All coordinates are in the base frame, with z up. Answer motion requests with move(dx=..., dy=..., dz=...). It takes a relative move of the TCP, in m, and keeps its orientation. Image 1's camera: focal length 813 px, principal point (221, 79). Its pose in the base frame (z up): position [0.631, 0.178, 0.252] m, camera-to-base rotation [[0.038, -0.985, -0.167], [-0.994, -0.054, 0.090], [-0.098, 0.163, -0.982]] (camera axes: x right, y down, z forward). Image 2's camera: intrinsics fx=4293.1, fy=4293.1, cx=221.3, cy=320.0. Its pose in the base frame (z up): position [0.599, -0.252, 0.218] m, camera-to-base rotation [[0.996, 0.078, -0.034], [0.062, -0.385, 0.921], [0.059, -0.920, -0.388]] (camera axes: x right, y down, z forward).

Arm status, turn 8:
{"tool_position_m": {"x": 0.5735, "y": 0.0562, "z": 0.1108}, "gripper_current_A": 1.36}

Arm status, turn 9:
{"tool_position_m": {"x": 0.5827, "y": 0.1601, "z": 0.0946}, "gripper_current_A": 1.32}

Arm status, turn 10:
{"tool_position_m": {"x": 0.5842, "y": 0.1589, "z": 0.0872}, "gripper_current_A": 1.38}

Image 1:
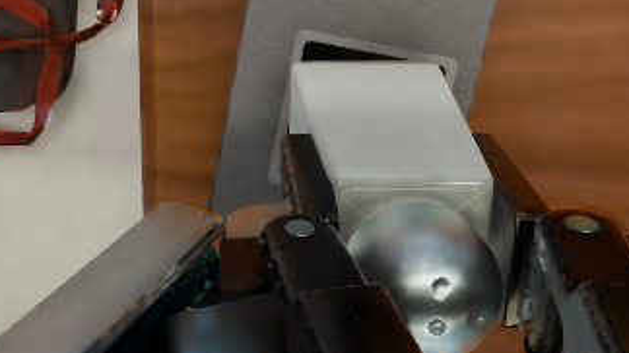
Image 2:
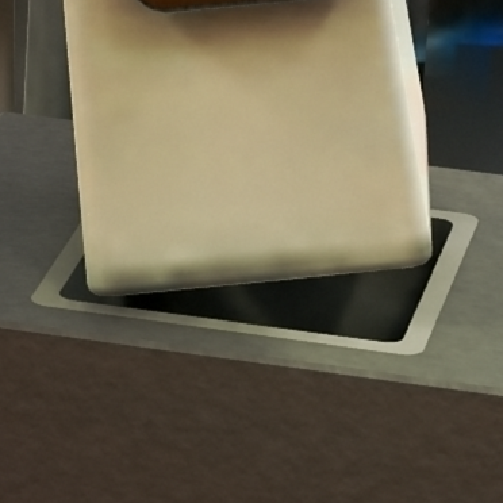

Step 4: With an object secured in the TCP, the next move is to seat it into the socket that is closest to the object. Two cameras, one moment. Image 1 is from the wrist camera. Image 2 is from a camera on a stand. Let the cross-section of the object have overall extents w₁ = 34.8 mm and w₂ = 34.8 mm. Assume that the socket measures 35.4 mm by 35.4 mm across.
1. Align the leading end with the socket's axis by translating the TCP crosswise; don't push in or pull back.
move(dx=0.0002, dy=-0.0004, dz=0.0000)

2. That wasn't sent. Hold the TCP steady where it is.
move(dx=0.0000, dy=0.0000, dz=0.0000)

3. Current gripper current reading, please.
1.38 A

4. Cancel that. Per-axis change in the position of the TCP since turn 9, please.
{"x": 0.0015, "y": -0.0012, "z": -0.0074}
